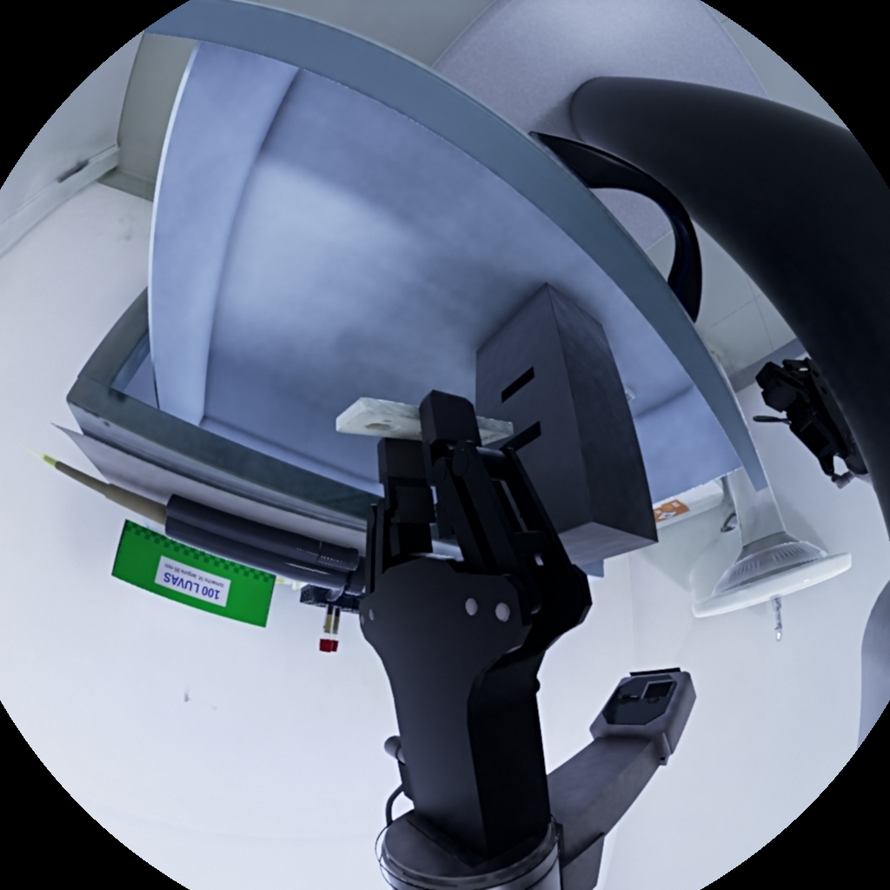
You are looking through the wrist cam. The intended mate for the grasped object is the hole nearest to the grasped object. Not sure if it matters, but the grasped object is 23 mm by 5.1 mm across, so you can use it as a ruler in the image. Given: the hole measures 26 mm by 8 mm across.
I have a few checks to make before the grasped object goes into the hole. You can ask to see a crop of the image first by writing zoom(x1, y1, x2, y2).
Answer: zoom(270, 230, 610, 570)
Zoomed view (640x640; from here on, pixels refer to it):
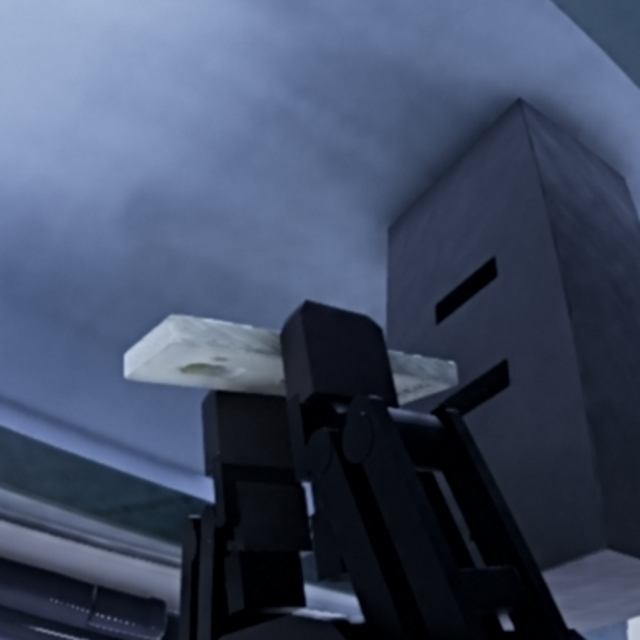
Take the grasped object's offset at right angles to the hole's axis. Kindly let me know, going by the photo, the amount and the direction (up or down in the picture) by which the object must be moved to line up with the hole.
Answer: Up, 2.6 mm
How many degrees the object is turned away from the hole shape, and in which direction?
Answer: 11° clockwise
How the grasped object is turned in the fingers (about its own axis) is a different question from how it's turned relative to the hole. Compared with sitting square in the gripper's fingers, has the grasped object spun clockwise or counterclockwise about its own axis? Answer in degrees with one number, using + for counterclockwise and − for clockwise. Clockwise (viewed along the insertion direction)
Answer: -11
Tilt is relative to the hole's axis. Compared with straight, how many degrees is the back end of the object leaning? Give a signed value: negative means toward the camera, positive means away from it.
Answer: -15°
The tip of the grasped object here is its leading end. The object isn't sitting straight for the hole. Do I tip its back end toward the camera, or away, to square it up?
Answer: Away
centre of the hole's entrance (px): (472, 395)
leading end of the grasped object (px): (424, 386)
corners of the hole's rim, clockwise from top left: (438, 404), (507, 357), (510, 385), (438, 431)
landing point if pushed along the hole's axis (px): (469, 406)
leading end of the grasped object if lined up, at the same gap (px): (426, 375)
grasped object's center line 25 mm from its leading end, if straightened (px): (332, 347)
